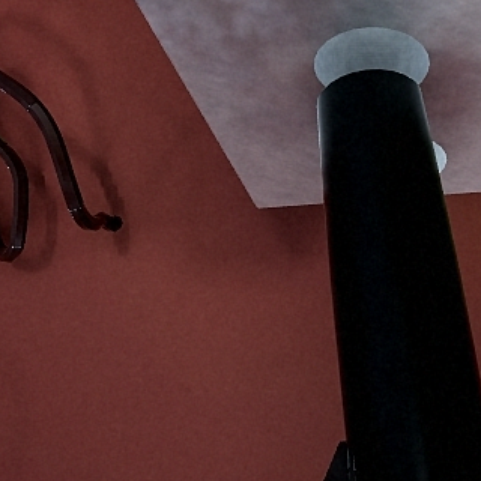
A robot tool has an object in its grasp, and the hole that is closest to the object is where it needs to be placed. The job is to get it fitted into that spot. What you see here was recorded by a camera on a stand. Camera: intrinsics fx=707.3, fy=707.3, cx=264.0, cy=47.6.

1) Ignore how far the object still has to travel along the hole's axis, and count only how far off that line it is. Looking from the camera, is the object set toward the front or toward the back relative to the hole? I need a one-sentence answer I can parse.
It is set toward the back.
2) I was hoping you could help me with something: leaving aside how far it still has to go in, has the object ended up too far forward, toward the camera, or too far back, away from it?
back
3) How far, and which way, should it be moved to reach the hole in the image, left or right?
0.7 mm right
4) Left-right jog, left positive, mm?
-0.7 mm
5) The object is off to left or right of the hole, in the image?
Left
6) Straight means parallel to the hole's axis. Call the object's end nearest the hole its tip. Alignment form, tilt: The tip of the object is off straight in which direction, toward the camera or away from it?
The tip is off straight by 5° toward the camera.
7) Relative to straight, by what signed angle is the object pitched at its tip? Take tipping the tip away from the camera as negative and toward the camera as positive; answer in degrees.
+5°
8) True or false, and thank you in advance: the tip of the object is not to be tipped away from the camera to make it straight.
False
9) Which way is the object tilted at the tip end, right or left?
Left
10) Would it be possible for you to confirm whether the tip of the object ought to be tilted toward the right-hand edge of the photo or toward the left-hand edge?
It ought to be tilted toward the right-hand edge.
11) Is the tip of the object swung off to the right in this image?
No.
